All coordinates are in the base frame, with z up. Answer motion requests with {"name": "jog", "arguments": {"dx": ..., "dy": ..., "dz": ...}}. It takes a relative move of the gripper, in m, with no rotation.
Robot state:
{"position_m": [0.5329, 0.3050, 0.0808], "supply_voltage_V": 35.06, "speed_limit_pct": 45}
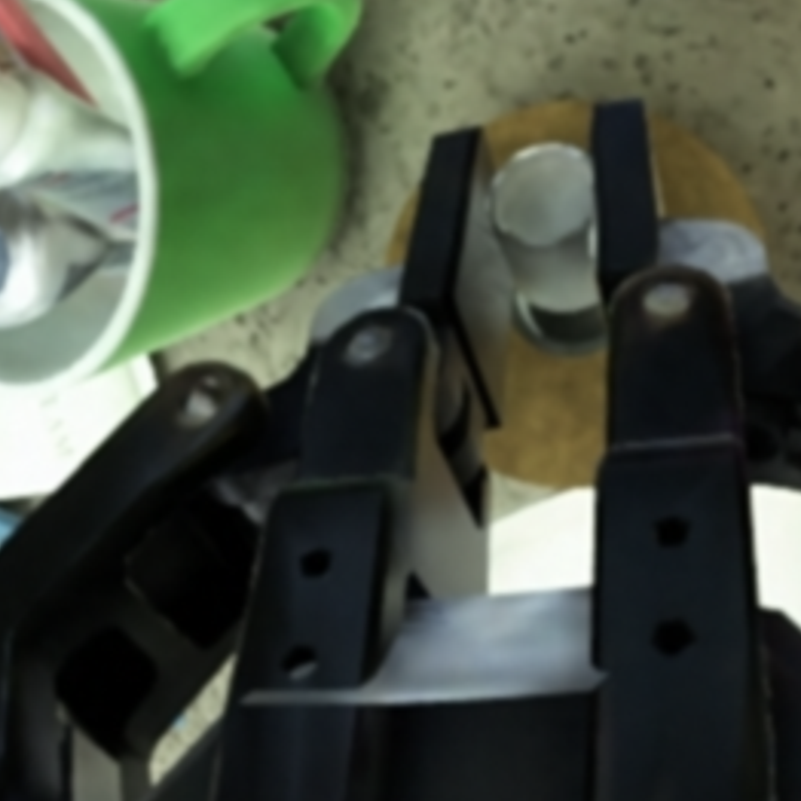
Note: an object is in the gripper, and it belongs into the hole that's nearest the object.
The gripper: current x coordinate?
0.5329

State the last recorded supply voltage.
35.06 V

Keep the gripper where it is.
{"name": "jog", "arguments": {"dx": 0.0000, "dy": 0.0000, "dz": 0.0000}}
